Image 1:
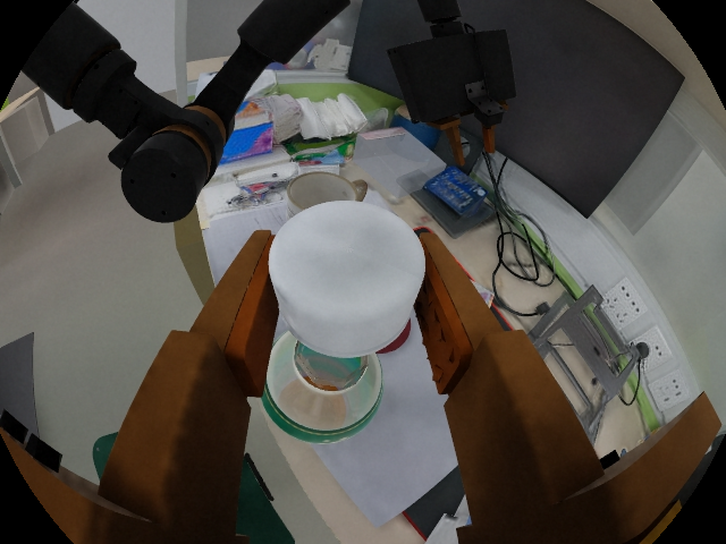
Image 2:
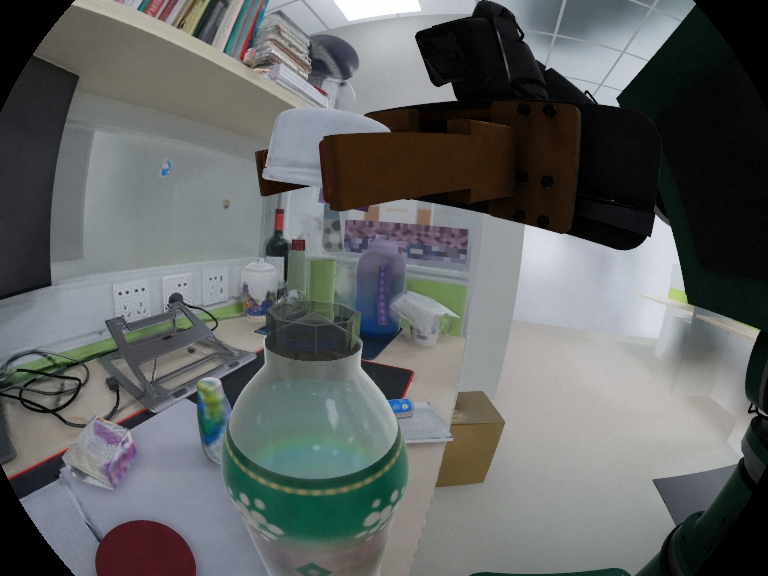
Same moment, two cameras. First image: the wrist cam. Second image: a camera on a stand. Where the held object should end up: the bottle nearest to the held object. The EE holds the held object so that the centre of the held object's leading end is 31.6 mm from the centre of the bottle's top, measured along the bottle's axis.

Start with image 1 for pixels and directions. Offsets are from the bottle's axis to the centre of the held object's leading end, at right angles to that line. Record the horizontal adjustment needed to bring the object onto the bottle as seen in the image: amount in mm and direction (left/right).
1.8 mm right

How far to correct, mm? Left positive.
-1.8 mm

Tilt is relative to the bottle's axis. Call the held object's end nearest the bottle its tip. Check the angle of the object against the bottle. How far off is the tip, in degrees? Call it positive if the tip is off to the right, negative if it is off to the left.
+8°

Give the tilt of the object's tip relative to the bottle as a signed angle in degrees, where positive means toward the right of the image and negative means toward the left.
+8°

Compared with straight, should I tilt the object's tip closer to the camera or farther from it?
Closer to the camera.

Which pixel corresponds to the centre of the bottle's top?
(334, 346)

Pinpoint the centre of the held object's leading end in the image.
(345, 294)

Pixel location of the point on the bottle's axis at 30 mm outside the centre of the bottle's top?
(351, 301)

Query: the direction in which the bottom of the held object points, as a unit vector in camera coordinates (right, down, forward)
[-0.07, 0.59, 0.80]

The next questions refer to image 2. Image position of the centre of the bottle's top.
(314, 310)

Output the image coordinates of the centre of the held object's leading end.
(323, 186)

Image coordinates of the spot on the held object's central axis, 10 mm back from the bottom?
(330, 147)

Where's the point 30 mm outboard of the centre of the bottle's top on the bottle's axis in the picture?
(321, 193)

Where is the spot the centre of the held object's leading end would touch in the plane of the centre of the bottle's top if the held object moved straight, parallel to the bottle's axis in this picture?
(315, 312)

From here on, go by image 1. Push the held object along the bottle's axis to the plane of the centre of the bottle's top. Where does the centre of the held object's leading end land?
(329, 344)
